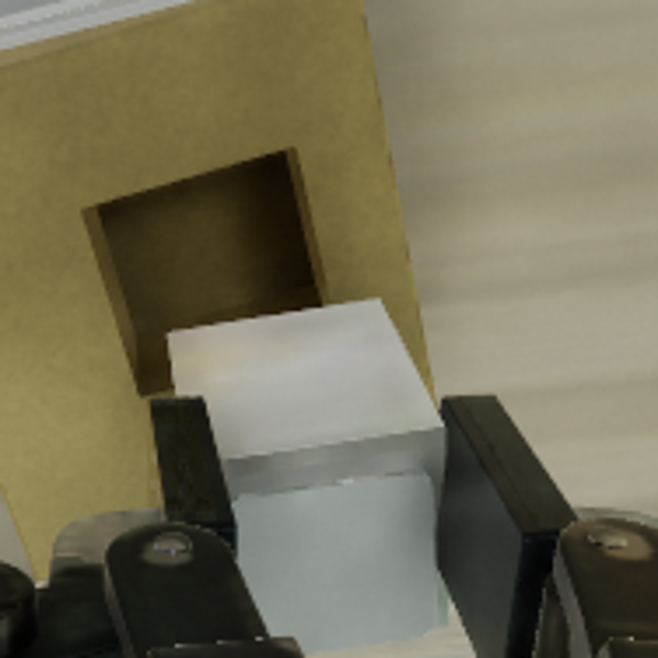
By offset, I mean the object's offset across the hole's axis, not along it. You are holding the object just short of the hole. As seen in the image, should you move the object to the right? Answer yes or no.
No
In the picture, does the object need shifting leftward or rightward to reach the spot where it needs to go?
It needs shifting leftward.
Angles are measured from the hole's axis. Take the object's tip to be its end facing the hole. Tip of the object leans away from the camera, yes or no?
No
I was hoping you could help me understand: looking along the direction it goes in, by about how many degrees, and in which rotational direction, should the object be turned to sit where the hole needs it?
7.2° counterclockwise
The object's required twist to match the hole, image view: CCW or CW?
CCW
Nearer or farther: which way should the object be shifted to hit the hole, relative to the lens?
Nearer
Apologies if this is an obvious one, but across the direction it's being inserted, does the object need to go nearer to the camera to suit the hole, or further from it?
nearer
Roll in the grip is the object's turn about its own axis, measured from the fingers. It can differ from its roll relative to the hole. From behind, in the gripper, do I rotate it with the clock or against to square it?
with
